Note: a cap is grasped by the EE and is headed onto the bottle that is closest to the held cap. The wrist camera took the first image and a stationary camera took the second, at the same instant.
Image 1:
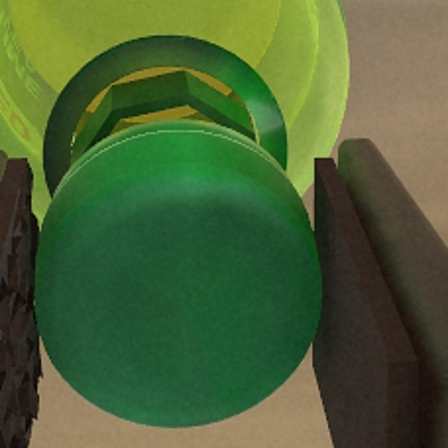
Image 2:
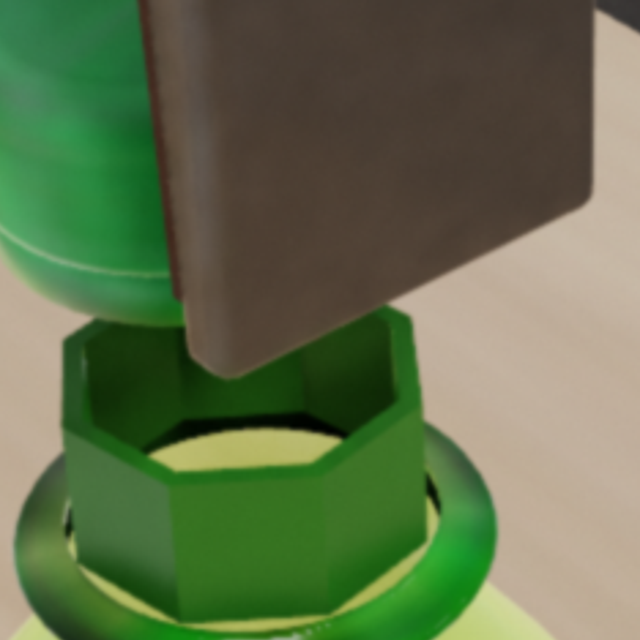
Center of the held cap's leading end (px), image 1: (175, 240)
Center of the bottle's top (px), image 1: (170, 190)
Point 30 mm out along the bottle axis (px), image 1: (182, 292)
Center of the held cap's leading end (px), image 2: (216, 179)
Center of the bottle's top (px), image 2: (238, 369)
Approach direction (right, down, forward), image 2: [0.12, 0.82, 0.56]
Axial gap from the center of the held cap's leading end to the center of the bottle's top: 15.1 mm
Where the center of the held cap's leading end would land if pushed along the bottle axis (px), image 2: (232, 371)
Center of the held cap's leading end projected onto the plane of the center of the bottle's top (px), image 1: (169, 193)
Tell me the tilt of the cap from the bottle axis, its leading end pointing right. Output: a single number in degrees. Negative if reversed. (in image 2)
5
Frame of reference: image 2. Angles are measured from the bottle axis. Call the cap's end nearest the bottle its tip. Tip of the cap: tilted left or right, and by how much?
Right by 5°
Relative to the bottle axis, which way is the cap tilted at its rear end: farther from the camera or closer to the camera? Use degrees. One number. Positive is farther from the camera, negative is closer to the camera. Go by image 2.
-2
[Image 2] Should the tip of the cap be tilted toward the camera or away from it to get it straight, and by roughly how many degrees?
Toward the camera, 2°
